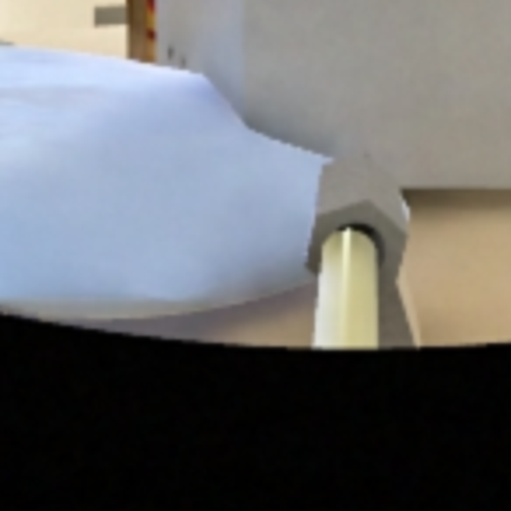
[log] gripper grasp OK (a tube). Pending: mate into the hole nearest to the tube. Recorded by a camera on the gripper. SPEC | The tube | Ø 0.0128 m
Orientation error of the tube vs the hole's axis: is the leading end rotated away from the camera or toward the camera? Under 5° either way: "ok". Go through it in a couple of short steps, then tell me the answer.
Leading end at x=349, y=254
30 mm back along its center line: x=346, y=322
If it were straight, that would be at x=348, y=301
The difference has a component of 21.2 px away from the camera
At about 4.45 px/mm, that's 21.2 / 4.45 = 4.8 mm
Its tail end leans asin(4.8 / 30) = 9° that way, so its leading end points toward the camera
Final answer: Toward

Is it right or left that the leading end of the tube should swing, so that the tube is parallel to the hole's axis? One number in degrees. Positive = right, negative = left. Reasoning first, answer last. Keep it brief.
Leading end at x=349, y=254
30 mm back along its center line: x=346, y=322
If it were straight, that would be at x=348, y=301
The difference has a component of 2.1 px left
At about 4.83 px/mm, that's 2.1 / 4.83 = 0.4 mm
Its tail end leans asin(0.4 / 30) = 1° that way, so its leading end points right
Final answer: -1
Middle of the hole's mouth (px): x=356, y=251
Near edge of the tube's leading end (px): x=349, y=230
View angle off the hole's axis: 19°

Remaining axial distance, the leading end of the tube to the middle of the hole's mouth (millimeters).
Hard to tell at this size: about 0 to 6 mm. A closer look would settle it.
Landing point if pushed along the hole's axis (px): x=349, y=251
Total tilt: 9°
